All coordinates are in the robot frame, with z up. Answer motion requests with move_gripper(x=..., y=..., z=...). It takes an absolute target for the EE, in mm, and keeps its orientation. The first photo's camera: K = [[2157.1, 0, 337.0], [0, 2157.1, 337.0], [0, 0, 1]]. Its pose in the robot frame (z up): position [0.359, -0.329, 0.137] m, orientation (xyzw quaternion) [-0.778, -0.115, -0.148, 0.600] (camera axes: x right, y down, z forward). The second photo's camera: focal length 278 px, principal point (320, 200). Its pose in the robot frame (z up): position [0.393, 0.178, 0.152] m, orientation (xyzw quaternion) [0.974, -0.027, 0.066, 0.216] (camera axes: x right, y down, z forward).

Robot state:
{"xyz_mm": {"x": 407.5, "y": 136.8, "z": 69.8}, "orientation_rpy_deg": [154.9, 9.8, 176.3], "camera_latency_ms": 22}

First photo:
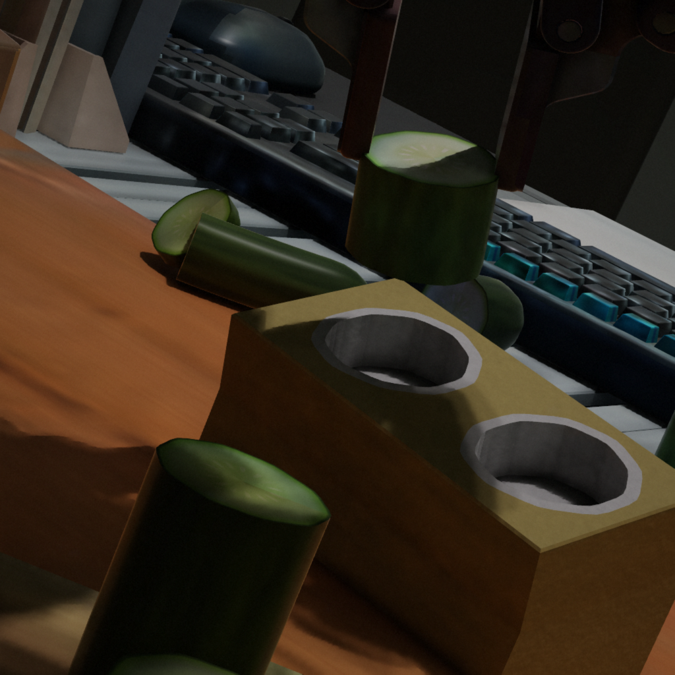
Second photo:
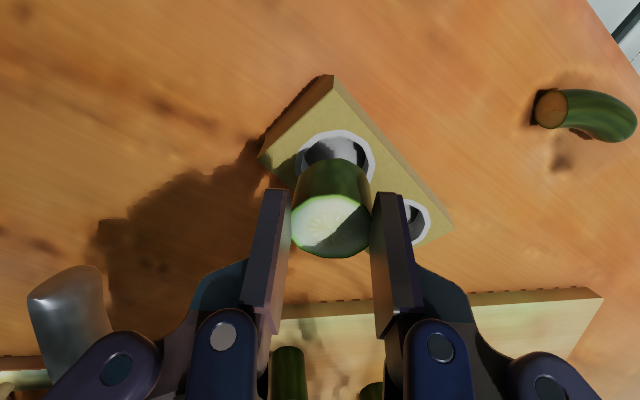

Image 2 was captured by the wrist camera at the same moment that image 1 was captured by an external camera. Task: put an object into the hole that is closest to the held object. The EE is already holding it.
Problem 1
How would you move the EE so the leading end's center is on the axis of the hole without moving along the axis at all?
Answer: move_gripper(x=407.9, y=134.2, z=69.3)
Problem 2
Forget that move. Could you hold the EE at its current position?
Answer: move_gripper(x=407.5, y=136.8, z=69.8)
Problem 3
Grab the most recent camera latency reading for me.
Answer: 22 ms
